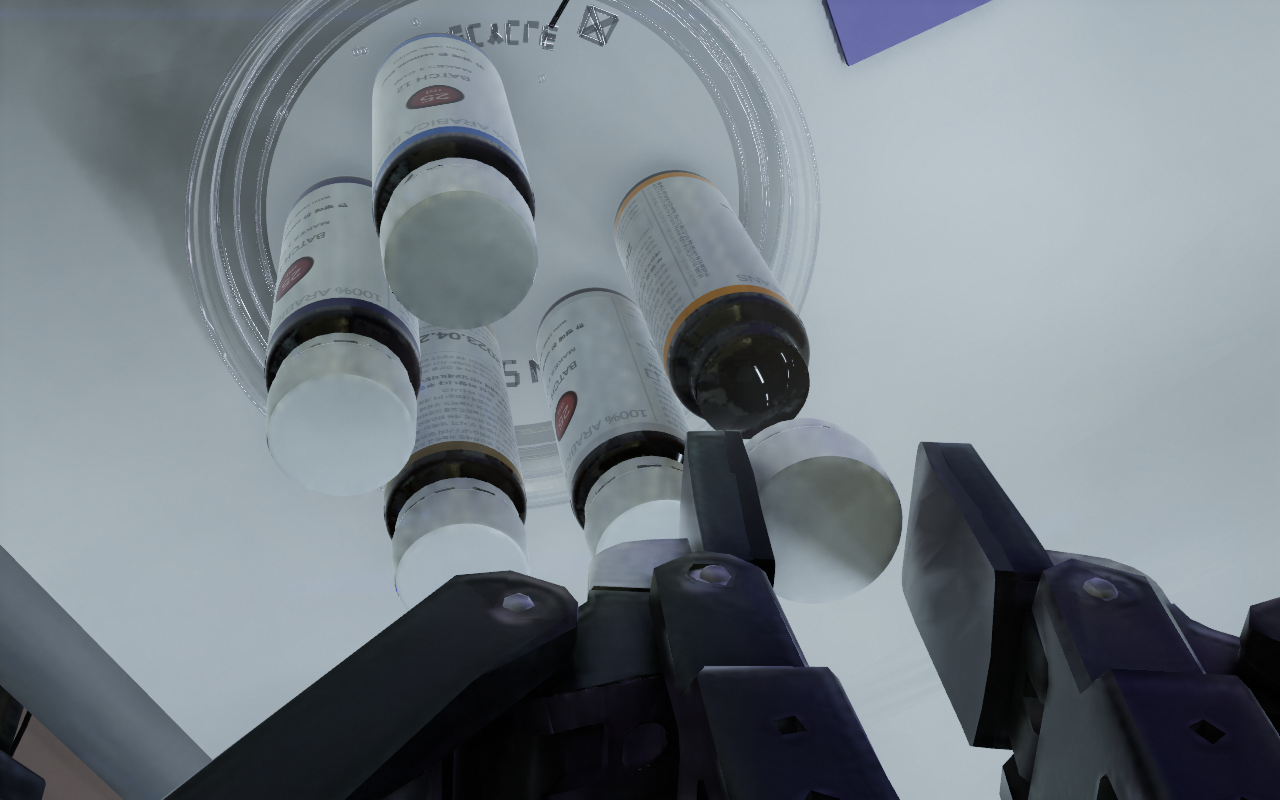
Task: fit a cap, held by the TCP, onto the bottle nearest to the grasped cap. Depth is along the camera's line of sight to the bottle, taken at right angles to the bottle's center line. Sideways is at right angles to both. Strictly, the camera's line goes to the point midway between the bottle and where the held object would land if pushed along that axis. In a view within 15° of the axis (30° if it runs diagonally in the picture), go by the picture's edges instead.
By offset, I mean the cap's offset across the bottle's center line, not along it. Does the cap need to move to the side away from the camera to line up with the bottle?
Yes

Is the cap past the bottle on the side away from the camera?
No

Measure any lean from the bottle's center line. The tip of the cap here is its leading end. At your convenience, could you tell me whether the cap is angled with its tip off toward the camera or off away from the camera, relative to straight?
Away

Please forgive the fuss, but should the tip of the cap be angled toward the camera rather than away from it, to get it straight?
Yes
